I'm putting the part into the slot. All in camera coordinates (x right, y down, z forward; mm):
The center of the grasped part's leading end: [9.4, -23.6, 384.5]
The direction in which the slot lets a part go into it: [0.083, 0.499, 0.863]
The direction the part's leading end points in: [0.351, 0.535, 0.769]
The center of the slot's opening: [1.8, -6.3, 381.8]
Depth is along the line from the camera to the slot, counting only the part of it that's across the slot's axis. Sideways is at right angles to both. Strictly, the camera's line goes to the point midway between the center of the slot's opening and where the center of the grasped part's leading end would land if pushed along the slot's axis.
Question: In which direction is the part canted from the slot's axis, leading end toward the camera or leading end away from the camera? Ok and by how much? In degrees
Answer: Toward, 6.3°
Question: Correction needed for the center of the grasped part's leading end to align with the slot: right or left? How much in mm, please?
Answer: Left, 9.7 mm
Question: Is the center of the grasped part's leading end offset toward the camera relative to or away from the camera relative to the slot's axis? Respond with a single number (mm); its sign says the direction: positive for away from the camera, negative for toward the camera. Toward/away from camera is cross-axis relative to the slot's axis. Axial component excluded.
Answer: 15.4
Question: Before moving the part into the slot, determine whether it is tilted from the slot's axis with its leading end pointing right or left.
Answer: Right
